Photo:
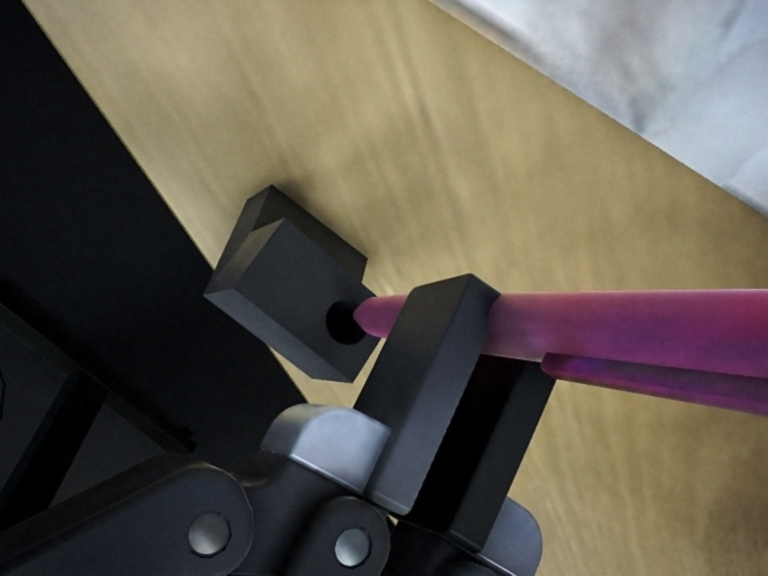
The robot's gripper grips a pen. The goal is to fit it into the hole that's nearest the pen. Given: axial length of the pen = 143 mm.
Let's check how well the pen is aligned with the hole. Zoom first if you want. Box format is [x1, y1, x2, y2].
[310, 230, 440, 360]
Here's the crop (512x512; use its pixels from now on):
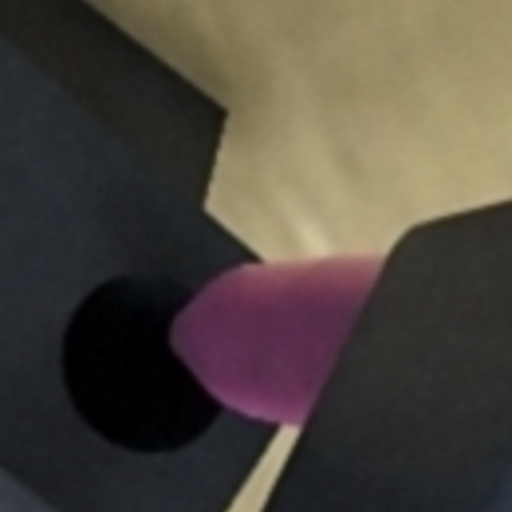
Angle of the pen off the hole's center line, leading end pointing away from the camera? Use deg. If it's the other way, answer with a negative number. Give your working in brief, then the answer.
If it were straight, the pen would be seen about 26° from end-on
It's seen about 20° from end-on
Its back end leans 26 - 20 = 6° towards the camera, so its leading end points away from the camera
Answer: 6
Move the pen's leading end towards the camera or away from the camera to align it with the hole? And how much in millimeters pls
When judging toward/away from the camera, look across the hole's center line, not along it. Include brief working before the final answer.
Leading end at (189, 335), hole at (147, 363)
Gap along the axis ≈ 2.0 mm
Pushed straight in, it lands at (176, 336)
Its miss has a component of 30.3 px away from the camera
Scale that way ≈ 13.91 px/mm
Offset = 30.3 / 13.91 = 2.2 mm
Answer: Towards, 2.2 mm
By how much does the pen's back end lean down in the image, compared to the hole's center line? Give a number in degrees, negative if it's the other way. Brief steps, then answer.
Leading end at (189, 335)
20 mm back along its center line: (305, 343)
If it were straight, that would be at (340, 324)
The difference has a component of 16.7 px down in the image
At about 17.22 px/mm, that's 16.7 / 17.22 = 1.0 mm
Its back end leans asin(1.0 / 20) = 3° that way, so its leading end points up in the image
Answer: 3
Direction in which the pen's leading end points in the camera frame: [-0.37, 0.01, 0.93]
